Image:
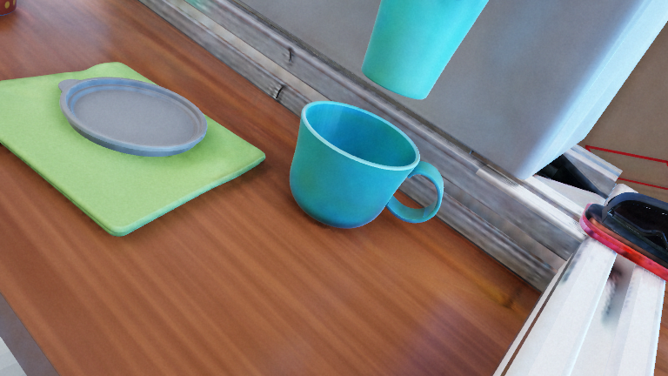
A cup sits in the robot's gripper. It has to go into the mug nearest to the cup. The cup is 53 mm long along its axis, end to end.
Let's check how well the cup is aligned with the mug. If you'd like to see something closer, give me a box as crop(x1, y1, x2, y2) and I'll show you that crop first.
crop(230, 0, 500, 270)
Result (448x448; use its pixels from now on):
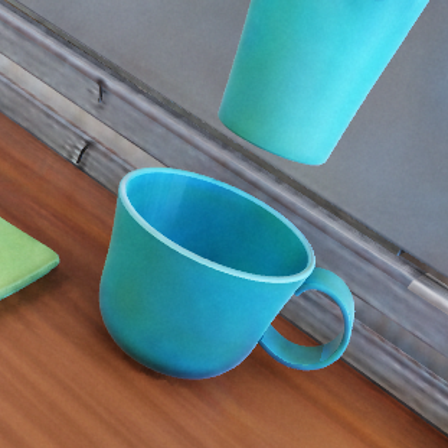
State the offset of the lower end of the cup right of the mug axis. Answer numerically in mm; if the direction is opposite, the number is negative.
3.6
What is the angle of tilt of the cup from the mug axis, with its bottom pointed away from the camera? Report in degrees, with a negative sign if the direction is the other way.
-3
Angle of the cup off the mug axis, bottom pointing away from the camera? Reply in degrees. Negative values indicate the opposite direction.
-3
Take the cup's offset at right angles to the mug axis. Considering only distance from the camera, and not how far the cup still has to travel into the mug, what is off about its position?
It is too close to the camera
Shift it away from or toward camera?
Away
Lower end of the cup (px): [270, 139]
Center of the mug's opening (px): [219, 218]
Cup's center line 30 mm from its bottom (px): [322, 23]
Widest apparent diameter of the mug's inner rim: 198 px
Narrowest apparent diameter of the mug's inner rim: 75 px
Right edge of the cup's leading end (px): [324, 163]
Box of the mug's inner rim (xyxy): [127, 169, 309, 274]
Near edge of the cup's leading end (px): [265, 152]
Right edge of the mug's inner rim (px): [309, 259]
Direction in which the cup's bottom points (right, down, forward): [-0.36, 0.82, 0.44]
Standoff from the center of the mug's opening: 27.8 mm
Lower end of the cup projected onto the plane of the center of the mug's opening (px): [228, 232]
